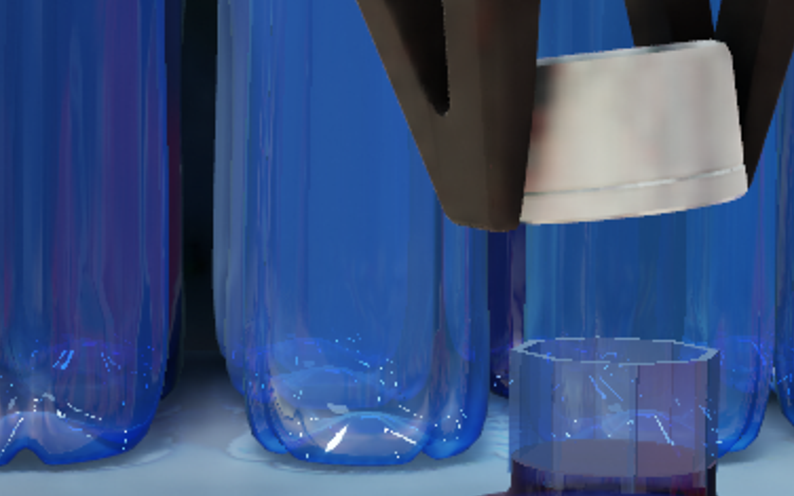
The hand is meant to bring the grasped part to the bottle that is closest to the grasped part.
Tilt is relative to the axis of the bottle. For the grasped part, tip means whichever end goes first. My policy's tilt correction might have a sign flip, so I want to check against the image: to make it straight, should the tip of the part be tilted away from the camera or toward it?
The tip should be tilted toward the camera.

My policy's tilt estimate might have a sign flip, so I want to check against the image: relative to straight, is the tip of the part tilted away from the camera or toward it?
The tip is tilted away from the camera.

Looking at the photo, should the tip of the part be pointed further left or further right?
It should be pointed further left.

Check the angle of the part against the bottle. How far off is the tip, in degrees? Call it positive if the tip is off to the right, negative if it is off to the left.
+7.1°
